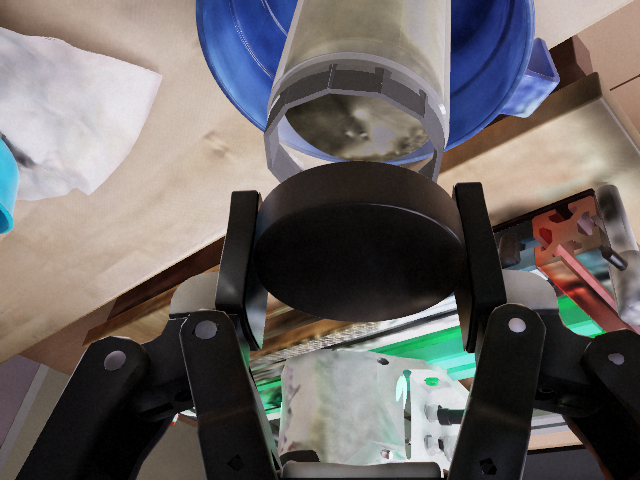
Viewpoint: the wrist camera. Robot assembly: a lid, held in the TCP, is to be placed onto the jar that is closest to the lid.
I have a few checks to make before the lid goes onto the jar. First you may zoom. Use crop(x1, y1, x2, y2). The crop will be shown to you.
crop(180, 20, 540, 380)
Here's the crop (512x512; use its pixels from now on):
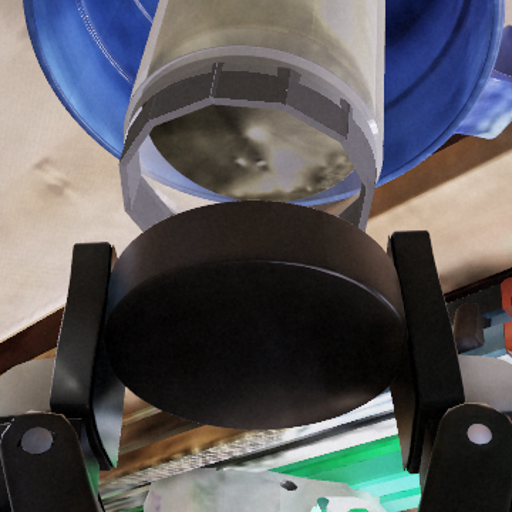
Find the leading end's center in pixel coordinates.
[253, 299]
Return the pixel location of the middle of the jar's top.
[243, 199]
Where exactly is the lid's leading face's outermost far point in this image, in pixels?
[240, 380]
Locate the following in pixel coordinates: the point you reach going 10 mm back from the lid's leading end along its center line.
[254, 343]
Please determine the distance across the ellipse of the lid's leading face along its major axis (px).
290 px
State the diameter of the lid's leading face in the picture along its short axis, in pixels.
181 px
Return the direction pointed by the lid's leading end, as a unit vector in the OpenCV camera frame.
[0.02, -0.78, 0.62]
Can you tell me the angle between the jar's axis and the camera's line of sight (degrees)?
46 deg
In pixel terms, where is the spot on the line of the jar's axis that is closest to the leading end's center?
[234, 255]
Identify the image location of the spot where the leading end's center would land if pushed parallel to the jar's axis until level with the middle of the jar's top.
[260, 244]
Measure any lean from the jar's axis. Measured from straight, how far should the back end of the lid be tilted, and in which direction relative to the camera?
3°, away from the camera
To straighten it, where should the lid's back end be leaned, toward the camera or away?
It should be leaned away from the camera.
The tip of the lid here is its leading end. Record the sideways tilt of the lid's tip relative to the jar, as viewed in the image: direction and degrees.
Left, 7°
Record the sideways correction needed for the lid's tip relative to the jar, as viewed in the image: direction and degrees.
Right, 7°
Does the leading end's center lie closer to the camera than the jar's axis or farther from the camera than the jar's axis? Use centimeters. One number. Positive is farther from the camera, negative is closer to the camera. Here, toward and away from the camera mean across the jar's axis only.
1.14
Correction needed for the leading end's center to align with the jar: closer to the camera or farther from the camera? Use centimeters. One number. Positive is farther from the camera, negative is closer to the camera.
-1.14
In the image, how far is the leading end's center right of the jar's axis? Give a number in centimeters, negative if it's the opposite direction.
0.45
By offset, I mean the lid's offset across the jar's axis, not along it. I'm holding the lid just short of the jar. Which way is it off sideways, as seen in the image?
Right.
